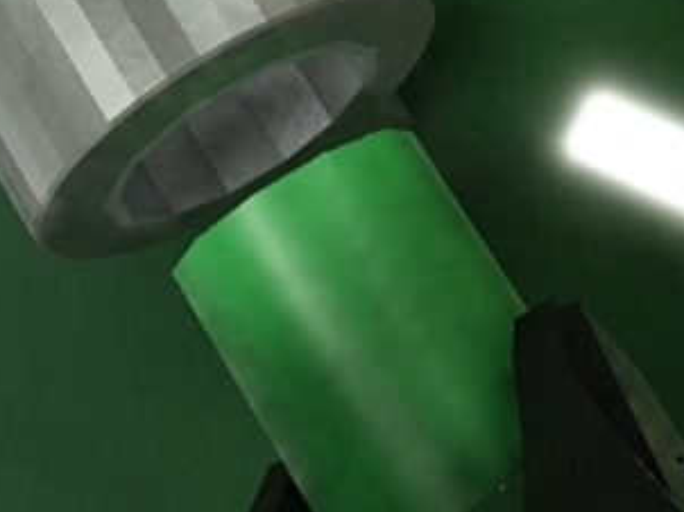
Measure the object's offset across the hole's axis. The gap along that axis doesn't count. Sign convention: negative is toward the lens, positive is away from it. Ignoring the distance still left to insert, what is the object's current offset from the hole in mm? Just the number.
4.6
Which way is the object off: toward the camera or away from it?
Away from the camera, 4.6 mm.
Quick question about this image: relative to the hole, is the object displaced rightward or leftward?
It's displaced rightward.
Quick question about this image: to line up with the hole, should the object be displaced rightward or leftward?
It should be displaced leftward.
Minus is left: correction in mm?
-0.8 mm
